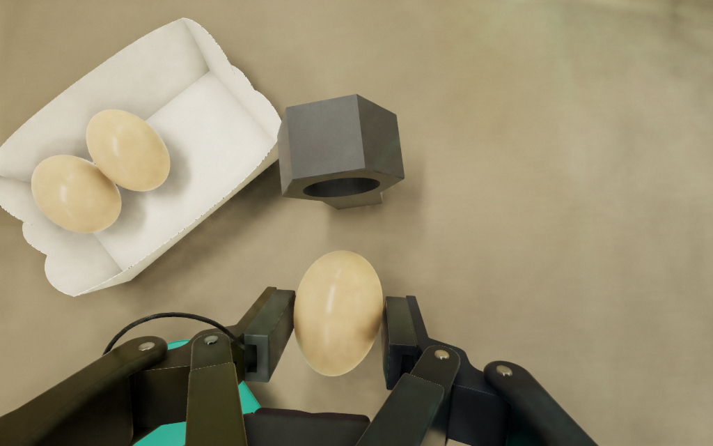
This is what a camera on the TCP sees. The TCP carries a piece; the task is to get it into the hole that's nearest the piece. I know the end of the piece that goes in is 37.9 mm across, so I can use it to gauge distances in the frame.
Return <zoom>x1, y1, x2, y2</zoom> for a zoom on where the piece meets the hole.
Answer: <zoom>230, 96, 580, 446</zoom>
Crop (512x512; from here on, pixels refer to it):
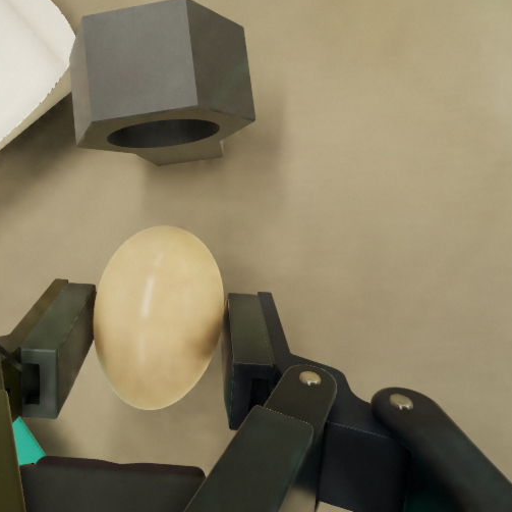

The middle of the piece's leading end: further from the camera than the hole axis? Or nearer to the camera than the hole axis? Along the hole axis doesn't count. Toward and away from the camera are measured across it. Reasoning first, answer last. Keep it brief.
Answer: Leading end at (172, 226), hole at (163, 135)
Gap along the axis ≈ 33.9 mm
Pushed straight in, it lands at (161, 126)
Its miss has a component of 9.0 px nearer to the camera
Scale that way ≈ 0.68 px/mm
Offset = 9.0 / 0.68 = 13.2 mm
Answer: nearer

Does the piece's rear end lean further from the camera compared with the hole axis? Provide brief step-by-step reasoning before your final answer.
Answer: If it were straight, the piece would be seen about 88° from end-on
It's seen about 96° from end-on
Its rear end leans 96 - 88 = 8° further from the camera, so its leading end points nearer to the camera
Answer: yes

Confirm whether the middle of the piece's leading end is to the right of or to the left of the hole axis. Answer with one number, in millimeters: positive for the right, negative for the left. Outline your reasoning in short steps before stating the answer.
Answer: Leading end at (172, 226), hole at (163, 135)
Gap along the axis ≈ 33.9 mm
Pushed straight in, it lands at (161, 126)
Its miss has a component of 1.6 px to the left
Scale that way ≈ 2.85 px/mm
Offset = 1.6 / 2.85 = 0.6 mm
Answer: -0.6

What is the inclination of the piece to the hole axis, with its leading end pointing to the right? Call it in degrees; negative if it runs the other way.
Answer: 15
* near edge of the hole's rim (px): (162, 120)
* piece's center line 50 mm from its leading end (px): (149, 375)
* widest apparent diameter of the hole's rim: 113 px
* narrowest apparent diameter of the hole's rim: 26 px
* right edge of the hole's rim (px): (219, 129)
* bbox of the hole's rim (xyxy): [107, 119, 219, 147]
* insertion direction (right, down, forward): [-0.11, -0.99, 0.12]
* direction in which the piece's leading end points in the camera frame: [0.15, -0.99, -0.02]
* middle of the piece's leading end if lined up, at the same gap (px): (173, 228)
